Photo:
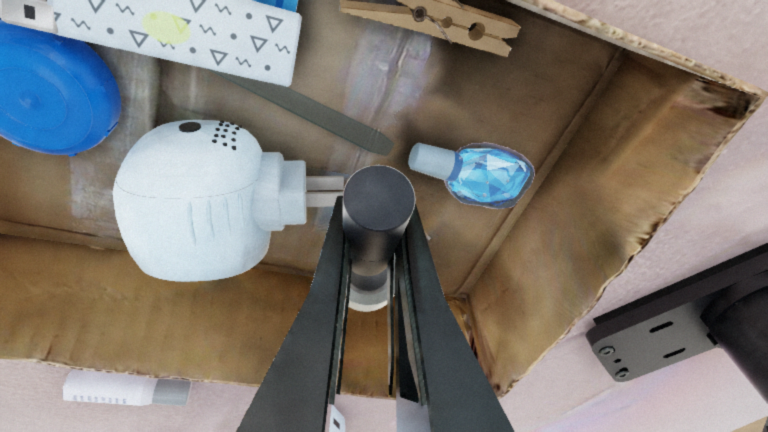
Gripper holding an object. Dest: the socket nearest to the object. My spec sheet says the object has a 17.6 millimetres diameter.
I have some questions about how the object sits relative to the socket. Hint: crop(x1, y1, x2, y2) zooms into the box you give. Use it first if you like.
crop(260, 160, 440, 340)
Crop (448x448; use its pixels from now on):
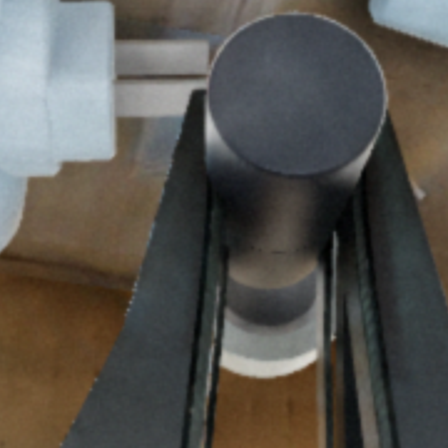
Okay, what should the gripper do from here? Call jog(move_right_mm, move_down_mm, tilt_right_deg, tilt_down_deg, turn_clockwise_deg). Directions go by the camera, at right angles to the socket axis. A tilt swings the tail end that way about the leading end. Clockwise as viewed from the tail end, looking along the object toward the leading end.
jog(2.2, -1.1, 0, -1, 0)
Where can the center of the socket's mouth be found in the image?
[269, 271]
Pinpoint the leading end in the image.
[267, 228]
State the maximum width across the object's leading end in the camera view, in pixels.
125
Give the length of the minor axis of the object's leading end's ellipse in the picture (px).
120
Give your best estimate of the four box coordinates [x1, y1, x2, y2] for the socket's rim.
[214, 218, 323, 326]
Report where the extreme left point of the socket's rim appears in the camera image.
[214, 270]
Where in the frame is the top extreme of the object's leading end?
[268, 169]
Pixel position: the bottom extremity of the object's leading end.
[266, 290]
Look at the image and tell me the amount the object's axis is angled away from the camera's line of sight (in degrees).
16
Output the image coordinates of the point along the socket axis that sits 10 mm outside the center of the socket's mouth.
[273, 256]
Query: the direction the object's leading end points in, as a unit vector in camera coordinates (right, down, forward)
[-0.09, 0.34, 0.94]
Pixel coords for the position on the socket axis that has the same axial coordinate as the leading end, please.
[282, 221]
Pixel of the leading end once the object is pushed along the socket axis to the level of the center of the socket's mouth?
[256, 277]
